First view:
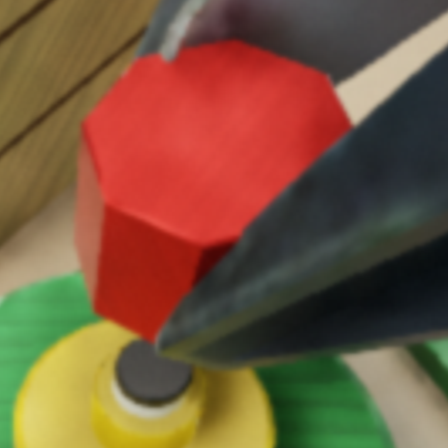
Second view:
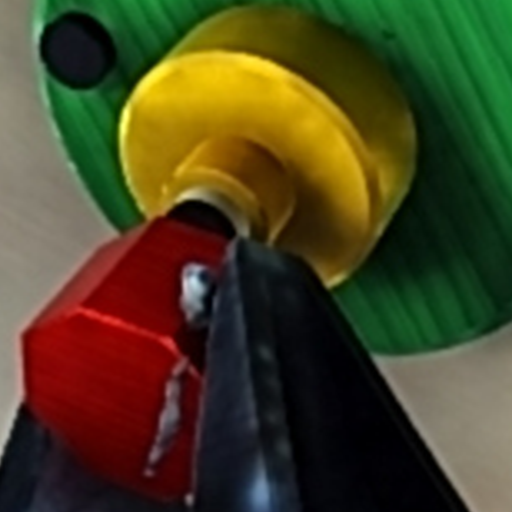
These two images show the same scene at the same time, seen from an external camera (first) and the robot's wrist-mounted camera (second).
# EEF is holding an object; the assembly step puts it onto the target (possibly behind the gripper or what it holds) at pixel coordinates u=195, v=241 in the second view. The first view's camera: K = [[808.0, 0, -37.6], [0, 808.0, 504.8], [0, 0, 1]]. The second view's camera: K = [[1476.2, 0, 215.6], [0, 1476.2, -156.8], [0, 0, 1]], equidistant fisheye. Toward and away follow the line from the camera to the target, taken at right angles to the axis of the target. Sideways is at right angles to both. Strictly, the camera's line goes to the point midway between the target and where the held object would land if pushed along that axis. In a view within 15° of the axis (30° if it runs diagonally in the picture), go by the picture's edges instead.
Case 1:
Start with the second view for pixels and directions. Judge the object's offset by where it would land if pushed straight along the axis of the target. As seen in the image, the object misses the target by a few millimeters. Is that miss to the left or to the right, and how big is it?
To the right, 4.4 mm

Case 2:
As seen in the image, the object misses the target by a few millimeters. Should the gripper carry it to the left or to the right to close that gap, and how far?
To the left, 4.4 mm

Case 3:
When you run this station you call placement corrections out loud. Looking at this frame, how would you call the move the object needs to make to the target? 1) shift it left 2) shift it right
1

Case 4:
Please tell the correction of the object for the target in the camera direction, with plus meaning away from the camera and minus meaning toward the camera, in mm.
+3.4 mm
